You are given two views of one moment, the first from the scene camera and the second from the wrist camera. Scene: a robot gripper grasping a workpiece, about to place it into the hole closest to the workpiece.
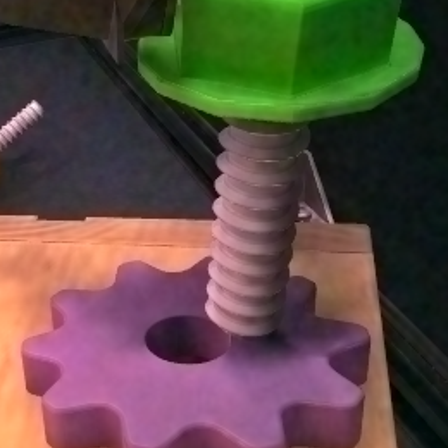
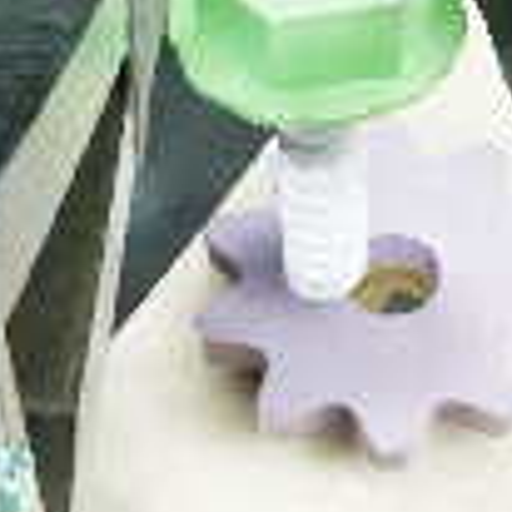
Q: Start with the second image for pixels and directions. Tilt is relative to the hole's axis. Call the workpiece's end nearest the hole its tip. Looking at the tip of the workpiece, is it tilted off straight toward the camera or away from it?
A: Toward
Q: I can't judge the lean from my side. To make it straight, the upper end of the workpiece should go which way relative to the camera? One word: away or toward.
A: toward
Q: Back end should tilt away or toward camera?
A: toward
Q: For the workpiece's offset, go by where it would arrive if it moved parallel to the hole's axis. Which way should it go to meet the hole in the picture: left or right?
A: Right
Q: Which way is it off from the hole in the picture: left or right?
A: Left
